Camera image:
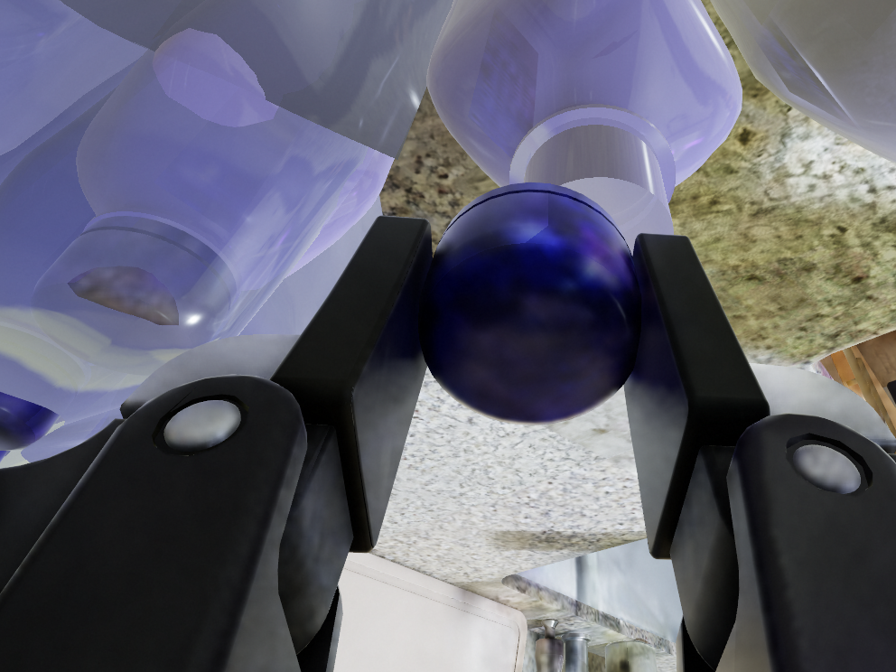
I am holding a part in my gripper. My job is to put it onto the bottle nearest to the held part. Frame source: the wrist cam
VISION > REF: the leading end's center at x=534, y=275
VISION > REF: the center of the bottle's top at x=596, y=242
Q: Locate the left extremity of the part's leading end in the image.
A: x=436, y=277

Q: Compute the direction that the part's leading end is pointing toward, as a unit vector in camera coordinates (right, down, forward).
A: [-0.01, -0.49, 0.87]

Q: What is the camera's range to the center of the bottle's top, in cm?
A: 9.4 cm

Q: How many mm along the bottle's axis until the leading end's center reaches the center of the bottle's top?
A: 9 mm

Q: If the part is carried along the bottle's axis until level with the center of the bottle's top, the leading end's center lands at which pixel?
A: x=536, y=239

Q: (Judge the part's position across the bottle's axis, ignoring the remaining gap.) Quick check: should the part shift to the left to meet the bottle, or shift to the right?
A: It should shift to the right.

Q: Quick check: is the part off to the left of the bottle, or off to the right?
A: It's off to the left.

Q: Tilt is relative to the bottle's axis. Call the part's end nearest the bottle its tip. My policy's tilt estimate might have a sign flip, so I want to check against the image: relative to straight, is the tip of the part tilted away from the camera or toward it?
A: The tip is tilted away from the camera.

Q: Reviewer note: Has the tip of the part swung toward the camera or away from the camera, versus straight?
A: The tip has swung 15° away from the camera.

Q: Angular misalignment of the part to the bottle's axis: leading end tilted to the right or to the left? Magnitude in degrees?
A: Left, 1 deg

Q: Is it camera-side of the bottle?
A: Yes.
